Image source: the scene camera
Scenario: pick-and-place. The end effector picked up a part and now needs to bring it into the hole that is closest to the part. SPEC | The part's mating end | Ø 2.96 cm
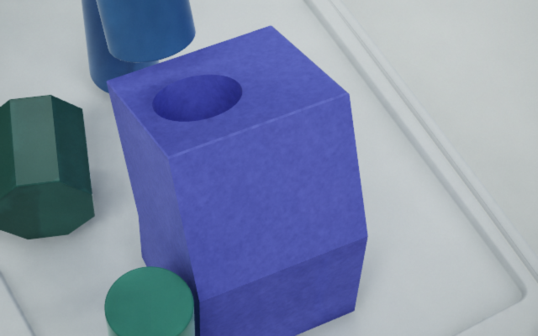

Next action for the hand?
Shift the part 10.9 mm to the right and 7.3 mm nearer to the camera. Then push it straight in.

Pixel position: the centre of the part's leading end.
(152, 40)

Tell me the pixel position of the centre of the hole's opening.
(197, 97)

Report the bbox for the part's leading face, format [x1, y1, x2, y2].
[108, 18, 195, 63]

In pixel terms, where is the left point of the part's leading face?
(108, 50)

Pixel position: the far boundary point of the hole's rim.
(192, 76)

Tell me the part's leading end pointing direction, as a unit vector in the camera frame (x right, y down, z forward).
[0.15, 0.82, 0.56]

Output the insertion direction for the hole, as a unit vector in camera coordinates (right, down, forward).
[0.14, 0.83, 0.54]

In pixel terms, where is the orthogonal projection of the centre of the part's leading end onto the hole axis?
(186, 43)

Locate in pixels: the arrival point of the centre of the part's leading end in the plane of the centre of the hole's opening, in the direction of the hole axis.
(163, 93)

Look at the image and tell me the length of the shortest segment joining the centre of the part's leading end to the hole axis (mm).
13.1
